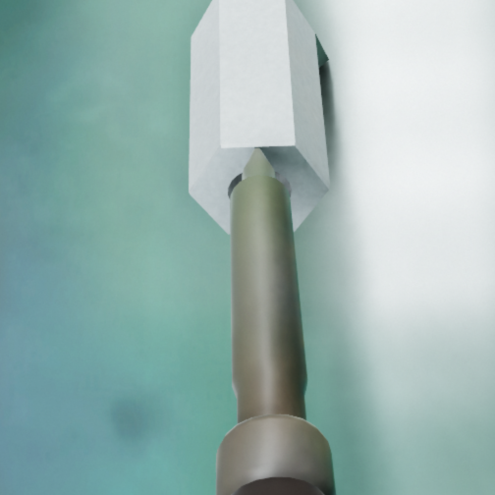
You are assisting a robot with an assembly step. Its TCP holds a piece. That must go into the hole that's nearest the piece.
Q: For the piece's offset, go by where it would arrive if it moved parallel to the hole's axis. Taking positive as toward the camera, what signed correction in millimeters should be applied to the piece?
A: -8.9 mm
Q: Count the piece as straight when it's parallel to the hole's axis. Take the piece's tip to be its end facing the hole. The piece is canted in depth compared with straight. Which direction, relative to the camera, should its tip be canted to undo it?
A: Toward the camera
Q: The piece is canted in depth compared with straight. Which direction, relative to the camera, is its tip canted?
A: Away from the camera
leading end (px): [257, 151]
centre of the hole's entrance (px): [259, 192]
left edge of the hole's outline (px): [227, 193]
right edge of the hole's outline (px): [291, 190]
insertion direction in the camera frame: [-0.05, -0.82, 0.57]
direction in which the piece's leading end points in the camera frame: [-0.05, -0.69, 0.72]
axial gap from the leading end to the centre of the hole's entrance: 0.9 mm
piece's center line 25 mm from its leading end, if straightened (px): [262, 289]
